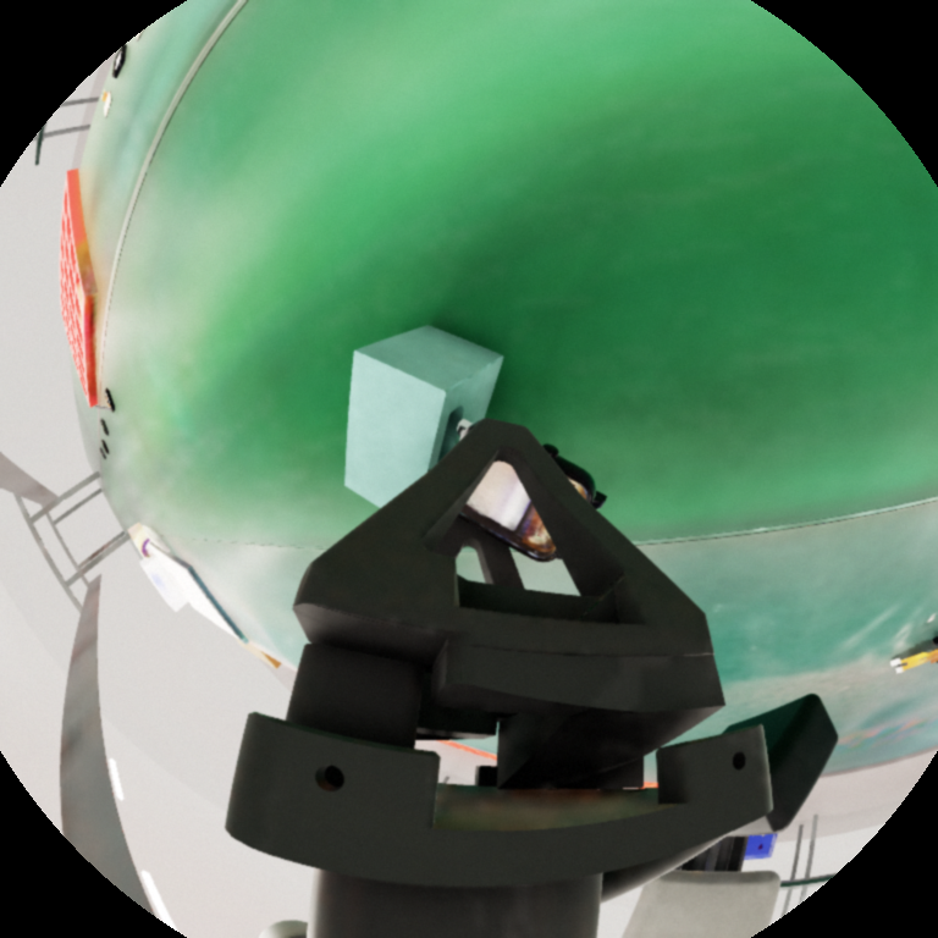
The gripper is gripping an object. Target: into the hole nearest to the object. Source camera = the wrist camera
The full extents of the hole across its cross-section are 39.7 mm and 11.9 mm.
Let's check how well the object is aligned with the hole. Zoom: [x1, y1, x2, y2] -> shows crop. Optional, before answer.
[370, 330, 580, 540]
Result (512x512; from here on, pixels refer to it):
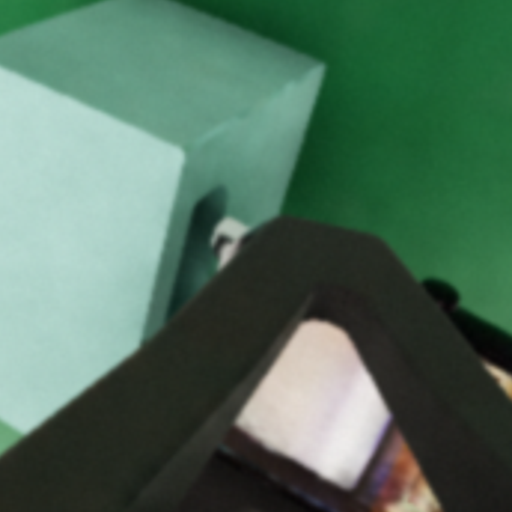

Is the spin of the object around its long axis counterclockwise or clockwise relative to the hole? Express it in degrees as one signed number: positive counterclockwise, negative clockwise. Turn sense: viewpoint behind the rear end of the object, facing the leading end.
-2.7

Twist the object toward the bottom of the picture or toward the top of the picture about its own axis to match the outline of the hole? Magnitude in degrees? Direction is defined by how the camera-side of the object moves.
2.7 degrees down

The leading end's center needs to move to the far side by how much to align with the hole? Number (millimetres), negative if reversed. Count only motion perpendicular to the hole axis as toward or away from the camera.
5.0

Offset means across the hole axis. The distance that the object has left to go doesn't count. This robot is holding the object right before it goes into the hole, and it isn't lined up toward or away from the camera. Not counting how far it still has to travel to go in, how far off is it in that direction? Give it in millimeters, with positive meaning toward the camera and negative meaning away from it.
+5.0 mm

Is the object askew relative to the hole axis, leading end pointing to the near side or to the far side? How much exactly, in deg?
0.3 degrees to the far side

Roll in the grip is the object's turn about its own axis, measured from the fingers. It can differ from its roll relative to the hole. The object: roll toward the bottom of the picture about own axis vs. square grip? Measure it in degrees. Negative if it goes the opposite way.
-8.8
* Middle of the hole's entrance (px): (185, 302)
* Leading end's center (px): (192, 305)
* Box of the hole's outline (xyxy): [144, 184, 227, 414]
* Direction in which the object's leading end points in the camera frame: [-0.85, -0.47, 0.23]
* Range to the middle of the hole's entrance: 13.4 cm
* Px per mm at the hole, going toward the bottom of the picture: 6.9
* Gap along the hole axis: 2.6 mm
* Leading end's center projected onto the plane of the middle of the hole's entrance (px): (176, 297)
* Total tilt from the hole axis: 0.8 degrees
